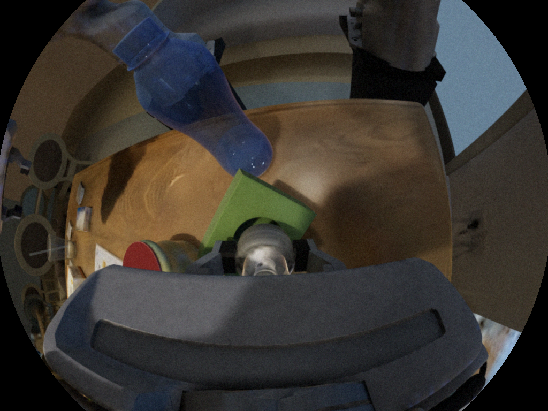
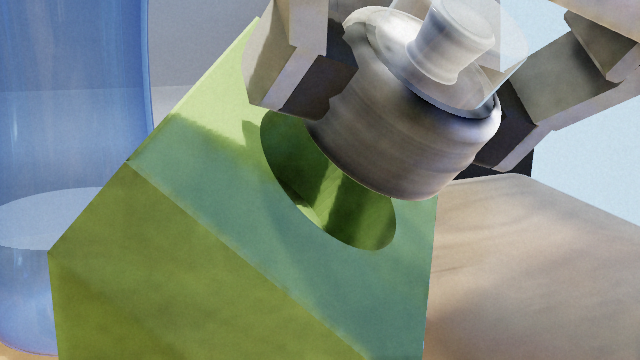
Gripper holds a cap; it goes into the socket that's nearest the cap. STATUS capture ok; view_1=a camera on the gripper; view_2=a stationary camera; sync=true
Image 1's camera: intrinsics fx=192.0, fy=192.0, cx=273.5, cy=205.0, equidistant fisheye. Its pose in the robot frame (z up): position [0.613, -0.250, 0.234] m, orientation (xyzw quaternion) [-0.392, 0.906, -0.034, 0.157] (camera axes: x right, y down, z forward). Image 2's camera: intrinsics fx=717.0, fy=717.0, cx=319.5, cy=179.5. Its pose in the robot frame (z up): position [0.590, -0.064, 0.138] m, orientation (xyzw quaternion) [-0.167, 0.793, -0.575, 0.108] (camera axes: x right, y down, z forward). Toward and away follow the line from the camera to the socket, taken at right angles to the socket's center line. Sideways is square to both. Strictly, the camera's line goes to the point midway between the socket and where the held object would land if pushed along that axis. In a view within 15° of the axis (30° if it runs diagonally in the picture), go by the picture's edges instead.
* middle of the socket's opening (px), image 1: (258, 240)
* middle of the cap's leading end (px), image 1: (264, 246)
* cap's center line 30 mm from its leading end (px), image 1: (265, 272)
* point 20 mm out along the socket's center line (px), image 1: (264, 254)
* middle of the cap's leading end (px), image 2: (372, 135)
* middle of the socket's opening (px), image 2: (331, 174)
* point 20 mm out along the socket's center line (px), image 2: (390, 120)
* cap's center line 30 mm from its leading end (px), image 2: (450, 36)
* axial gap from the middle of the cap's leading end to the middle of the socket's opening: 13.0 mm
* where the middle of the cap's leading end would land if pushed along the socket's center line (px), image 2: (334, 170)
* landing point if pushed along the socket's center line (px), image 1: (261, 237)

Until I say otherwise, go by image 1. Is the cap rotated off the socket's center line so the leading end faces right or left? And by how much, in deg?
right, 11 degrees

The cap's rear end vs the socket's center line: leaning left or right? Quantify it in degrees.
left, 11 degrees

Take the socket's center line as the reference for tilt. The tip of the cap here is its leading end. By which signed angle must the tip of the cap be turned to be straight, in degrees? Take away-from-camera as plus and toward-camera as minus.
-4°

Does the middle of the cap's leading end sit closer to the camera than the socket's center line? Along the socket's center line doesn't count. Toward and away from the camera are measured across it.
yes

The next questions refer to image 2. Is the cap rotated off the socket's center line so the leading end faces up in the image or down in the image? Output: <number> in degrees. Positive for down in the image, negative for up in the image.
8

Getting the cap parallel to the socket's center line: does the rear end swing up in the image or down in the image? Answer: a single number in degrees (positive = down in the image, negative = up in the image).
8

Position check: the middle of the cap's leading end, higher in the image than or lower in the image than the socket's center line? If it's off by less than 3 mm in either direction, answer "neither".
neither
